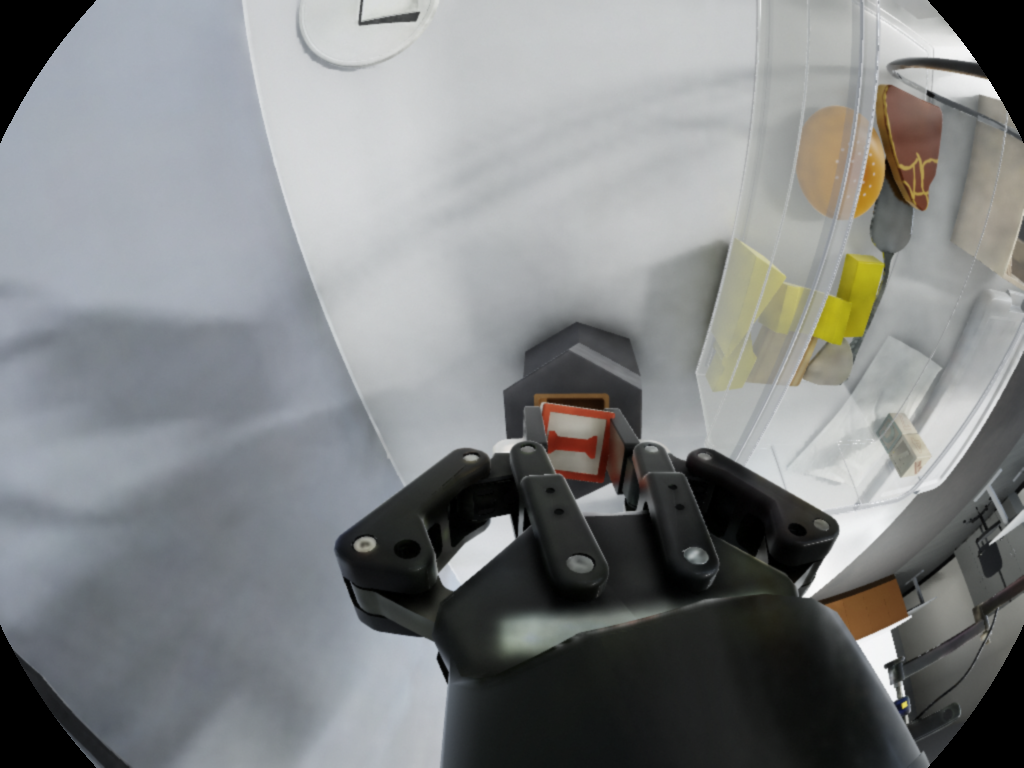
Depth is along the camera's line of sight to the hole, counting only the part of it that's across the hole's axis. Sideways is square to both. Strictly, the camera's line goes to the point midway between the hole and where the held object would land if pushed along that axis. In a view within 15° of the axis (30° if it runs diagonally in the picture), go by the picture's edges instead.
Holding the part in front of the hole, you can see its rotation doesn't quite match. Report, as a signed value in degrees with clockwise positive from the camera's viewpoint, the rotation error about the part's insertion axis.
+10 degrees
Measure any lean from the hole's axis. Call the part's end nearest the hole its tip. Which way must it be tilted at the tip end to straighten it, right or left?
right
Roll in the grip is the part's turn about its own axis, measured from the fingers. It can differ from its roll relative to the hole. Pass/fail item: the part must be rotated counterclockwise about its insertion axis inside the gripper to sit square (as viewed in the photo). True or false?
True
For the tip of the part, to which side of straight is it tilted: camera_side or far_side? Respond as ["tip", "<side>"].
["tip", "far_side"]
